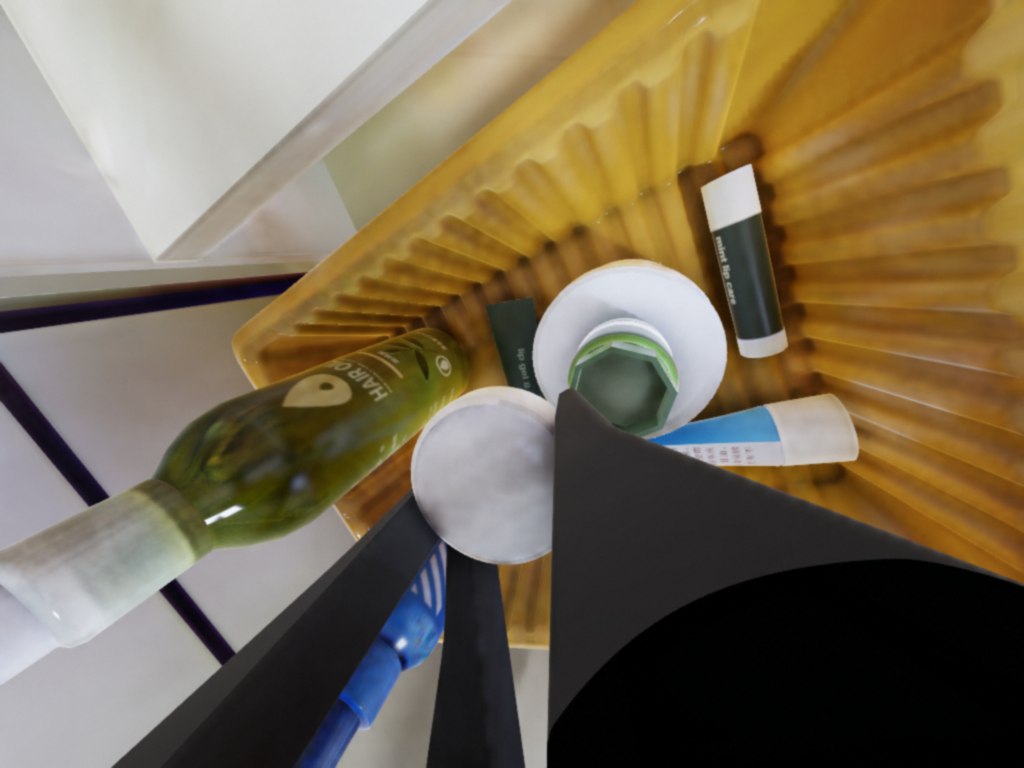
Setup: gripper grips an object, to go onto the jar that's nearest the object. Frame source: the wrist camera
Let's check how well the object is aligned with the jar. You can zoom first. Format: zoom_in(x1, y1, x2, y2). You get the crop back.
zoom_in(350, 220, 780, 650)
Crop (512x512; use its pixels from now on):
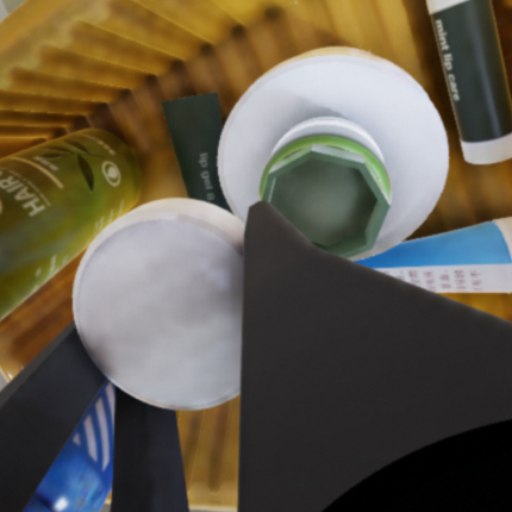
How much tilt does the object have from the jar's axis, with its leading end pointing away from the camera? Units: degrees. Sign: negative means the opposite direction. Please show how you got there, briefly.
If it were straight, the object would be seen about 42° from end-on
It's seen about 26° from end-on
Its tail end leans 42 - 26 = 16° closer to the camera, so its leading end points farther from the camera
Final answer: 16
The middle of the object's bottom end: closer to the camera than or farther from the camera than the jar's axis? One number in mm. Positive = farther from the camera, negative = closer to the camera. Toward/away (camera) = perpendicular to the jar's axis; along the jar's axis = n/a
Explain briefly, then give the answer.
Leading end at (183, 290), jar at (320, 211)
Gap along the axis ≈ 28.6 mm
Pushed straight on, it lands at (227, 220)
Its miss has a component of 41.9 px farther from the camera
Scale that way ≈ 4.04 px/mm
Offset = 41.9 / 4.04 = 10.4 mm
Final answer: 10.4
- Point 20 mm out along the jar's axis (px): (313, 259)
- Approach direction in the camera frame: [0.34, -0.36, 0.87]
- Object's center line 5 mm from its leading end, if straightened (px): (171, 308)
